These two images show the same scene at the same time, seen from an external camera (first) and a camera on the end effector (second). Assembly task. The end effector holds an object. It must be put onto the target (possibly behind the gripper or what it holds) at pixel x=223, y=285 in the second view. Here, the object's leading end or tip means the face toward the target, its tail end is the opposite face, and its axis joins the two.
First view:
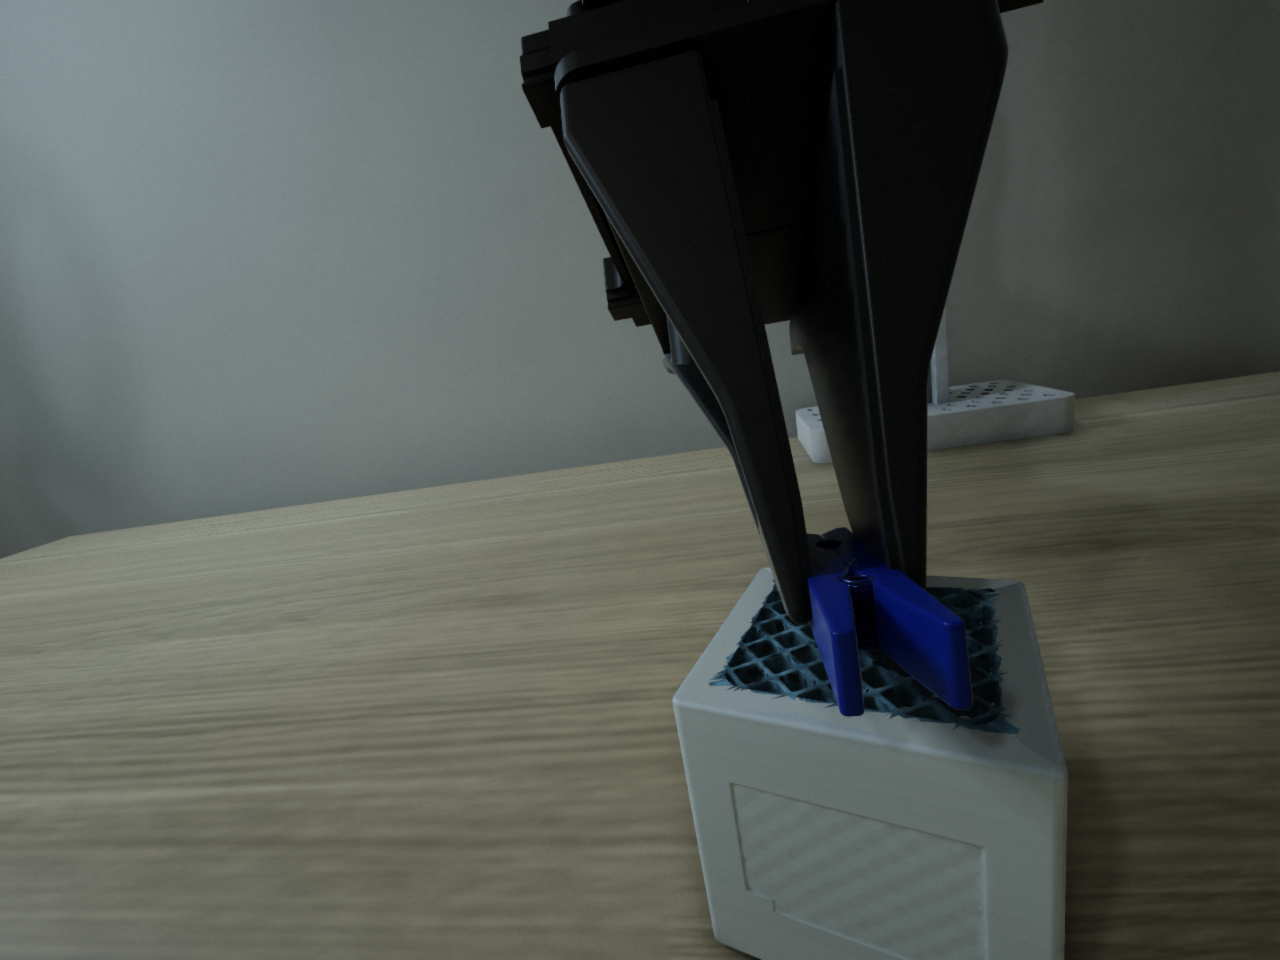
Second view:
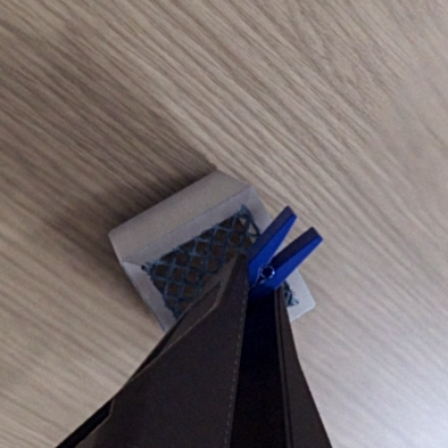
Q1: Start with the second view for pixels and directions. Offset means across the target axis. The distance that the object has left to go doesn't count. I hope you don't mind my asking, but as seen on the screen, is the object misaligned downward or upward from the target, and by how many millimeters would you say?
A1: Upward, 1.7 mm
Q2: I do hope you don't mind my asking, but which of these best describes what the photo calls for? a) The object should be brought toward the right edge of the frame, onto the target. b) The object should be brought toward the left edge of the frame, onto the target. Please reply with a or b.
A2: b
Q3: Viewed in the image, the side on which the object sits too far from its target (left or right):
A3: Right
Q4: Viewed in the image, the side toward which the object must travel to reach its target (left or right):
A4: Left
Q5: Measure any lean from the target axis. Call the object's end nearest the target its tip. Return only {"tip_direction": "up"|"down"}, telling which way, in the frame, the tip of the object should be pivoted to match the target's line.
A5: {"tip_direction": "down"}
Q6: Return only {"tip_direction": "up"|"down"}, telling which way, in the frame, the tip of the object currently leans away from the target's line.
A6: {"tip_direction": "up"}
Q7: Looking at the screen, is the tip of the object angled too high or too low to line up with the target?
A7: Too high
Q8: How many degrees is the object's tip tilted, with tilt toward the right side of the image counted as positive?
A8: 7°
